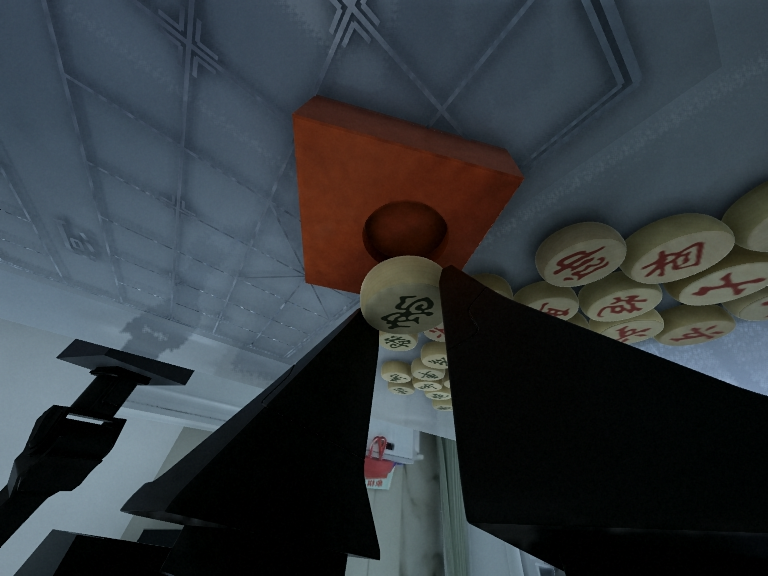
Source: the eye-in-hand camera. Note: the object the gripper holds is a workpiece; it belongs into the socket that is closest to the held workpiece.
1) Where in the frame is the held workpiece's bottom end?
(404, 286)
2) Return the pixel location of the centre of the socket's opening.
(404, 240)
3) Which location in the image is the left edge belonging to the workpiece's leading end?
(362, 287)
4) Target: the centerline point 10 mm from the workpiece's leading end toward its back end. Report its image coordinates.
(406, 305)
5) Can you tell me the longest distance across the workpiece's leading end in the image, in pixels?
86
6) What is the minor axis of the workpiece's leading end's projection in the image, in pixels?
56
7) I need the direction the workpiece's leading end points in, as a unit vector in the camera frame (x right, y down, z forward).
[-0.03, -0.75, 0.66]
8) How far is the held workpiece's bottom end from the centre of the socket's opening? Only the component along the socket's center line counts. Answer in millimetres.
18.3 mm
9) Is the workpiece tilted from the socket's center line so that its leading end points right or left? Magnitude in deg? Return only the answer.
7° left
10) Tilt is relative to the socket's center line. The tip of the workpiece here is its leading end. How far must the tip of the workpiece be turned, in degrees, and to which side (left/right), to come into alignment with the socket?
7 degrees, right
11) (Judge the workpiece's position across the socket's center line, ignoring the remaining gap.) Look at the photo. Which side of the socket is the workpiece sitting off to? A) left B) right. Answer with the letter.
B
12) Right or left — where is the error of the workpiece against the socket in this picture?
Right
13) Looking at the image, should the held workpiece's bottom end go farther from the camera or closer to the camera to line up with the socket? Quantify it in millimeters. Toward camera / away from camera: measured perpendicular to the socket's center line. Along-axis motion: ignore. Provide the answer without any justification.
9.5 mm closer
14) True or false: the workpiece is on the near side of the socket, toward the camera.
False
